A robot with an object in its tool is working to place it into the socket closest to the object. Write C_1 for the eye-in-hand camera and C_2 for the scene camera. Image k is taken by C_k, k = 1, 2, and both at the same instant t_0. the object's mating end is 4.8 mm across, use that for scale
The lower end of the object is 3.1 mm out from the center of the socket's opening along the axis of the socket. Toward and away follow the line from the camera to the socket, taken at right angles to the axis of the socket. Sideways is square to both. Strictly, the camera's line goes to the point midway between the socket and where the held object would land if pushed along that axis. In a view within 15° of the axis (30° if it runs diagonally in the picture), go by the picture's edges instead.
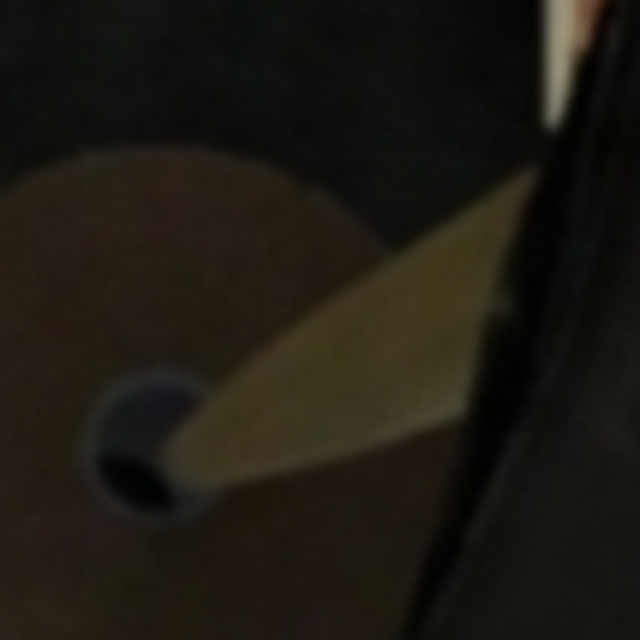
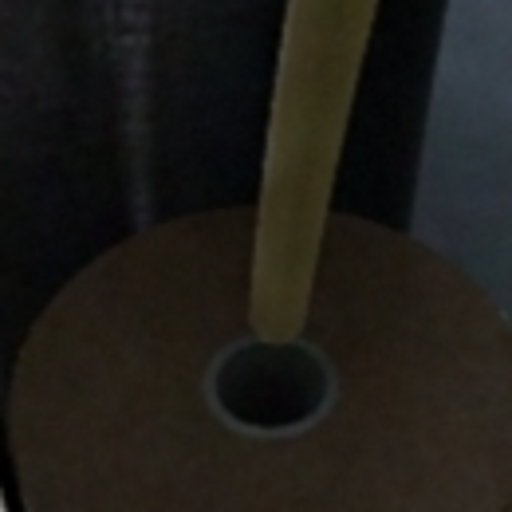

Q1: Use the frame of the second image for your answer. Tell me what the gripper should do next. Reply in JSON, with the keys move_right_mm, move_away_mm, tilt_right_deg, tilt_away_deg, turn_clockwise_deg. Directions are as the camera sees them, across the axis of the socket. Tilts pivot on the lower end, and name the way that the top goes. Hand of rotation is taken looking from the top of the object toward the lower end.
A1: {"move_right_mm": -0.3, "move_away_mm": -2.0, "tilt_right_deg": -6, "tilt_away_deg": -1, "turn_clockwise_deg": 0}
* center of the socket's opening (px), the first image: x=159, y=447
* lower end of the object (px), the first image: x=193, y=457
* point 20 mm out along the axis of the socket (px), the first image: x=195, y=393
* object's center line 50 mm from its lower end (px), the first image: x=274, y=414
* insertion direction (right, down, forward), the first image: [-0.26, 0.32, 0.91]
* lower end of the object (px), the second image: x=275, y=329
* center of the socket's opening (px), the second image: x=271, y=383
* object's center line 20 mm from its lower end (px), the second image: x=317, y=73
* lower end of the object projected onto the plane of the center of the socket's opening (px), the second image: x=275, y=361
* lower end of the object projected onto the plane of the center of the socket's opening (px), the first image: x=187, y=465

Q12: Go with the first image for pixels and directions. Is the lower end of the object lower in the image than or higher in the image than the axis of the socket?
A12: lower
